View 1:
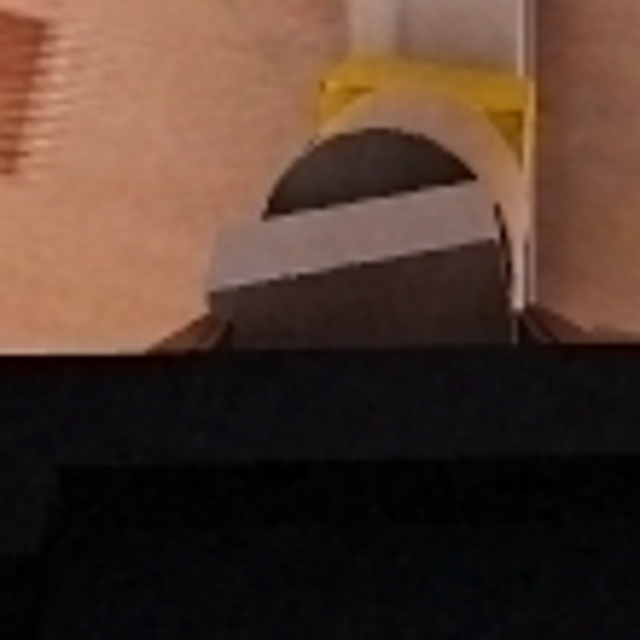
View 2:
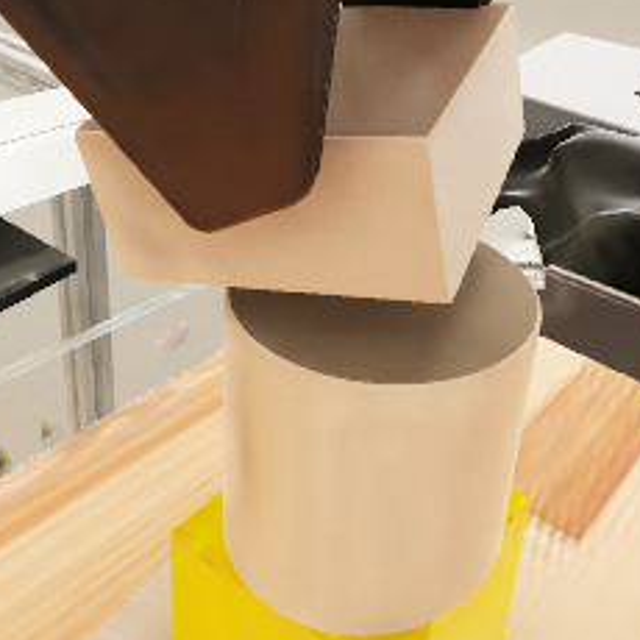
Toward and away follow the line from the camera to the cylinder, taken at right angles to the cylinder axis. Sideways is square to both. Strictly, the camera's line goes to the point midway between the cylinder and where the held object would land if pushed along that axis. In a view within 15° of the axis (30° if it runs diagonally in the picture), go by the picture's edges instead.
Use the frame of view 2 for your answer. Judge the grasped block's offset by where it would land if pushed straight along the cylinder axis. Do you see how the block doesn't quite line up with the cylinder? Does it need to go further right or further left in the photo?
It needs to go further right.

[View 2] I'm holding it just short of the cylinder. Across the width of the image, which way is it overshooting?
To the left.

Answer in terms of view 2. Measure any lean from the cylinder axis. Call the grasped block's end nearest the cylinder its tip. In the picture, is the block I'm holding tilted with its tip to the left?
No

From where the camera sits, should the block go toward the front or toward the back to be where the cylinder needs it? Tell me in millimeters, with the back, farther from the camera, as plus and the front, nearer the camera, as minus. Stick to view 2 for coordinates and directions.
-1.8 mm

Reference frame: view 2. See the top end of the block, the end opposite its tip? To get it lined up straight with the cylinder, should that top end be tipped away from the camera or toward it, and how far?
Away from the camera, 4.0 degrees.

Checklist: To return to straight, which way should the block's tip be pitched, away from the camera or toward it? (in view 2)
The tip should be pitched 4.0° toward the camera.
